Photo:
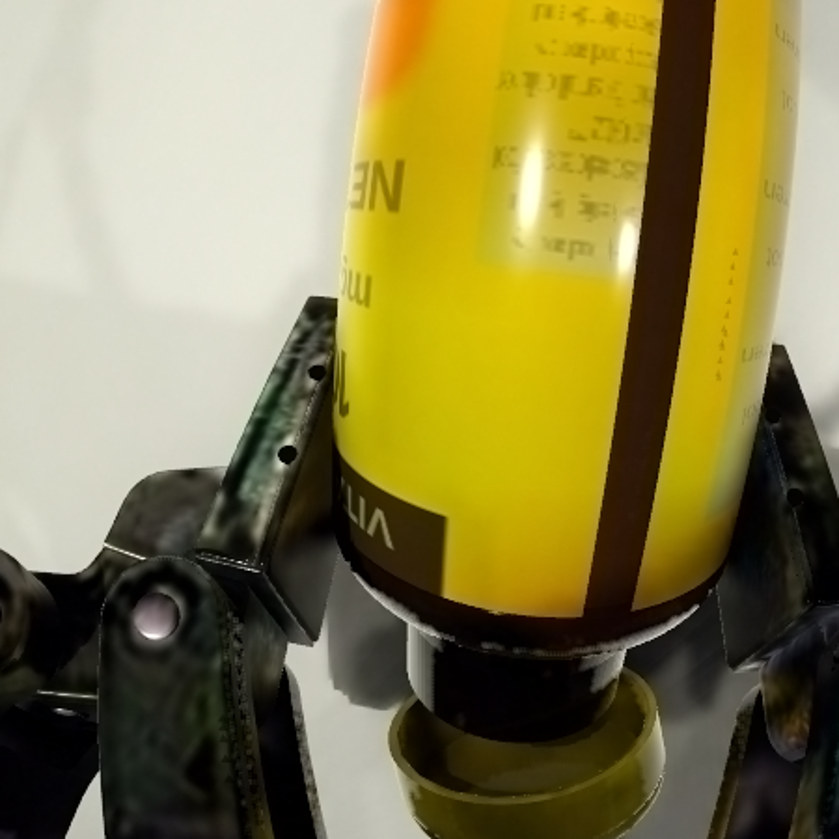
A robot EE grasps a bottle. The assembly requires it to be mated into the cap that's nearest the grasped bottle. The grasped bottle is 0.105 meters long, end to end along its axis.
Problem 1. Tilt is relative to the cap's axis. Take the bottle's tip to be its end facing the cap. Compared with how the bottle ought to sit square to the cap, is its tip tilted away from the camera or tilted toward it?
Away from the camera

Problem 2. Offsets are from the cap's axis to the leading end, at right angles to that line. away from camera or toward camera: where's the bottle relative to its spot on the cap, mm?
away from camera, 2.0 mm

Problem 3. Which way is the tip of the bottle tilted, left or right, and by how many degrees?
Left, 13 degrees
